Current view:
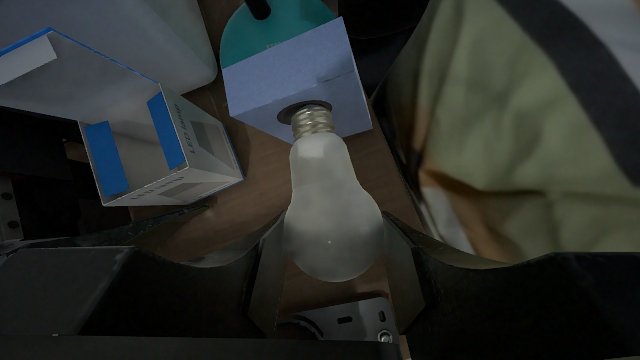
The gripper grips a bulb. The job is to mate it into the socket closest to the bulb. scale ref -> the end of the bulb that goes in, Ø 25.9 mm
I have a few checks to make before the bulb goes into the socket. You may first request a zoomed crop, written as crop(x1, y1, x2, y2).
crop(220, 40, 460, 280)
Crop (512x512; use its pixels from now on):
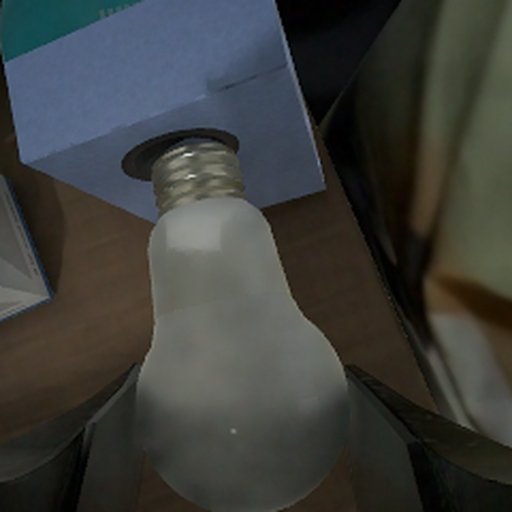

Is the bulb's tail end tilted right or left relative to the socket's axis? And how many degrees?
1° left

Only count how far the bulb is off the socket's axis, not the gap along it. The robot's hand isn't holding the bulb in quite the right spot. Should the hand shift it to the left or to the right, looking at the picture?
It should shift it to the left.

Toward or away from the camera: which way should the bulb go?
Away from the camera

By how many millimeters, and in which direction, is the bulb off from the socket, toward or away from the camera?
12.7 mm toward the camera

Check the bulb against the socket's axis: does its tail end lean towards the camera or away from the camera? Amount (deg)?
1° towards
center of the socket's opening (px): [180, 157]
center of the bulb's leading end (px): [190, 144]
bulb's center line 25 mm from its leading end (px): [206, 226]
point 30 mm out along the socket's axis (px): [200, 248]
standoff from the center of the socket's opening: 1.9 mm
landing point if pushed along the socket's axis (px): [188, 138]
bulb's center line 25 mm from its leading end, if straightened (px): [207, 226]
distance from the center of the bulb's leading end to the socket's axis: 13.2 mm
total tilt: 1°
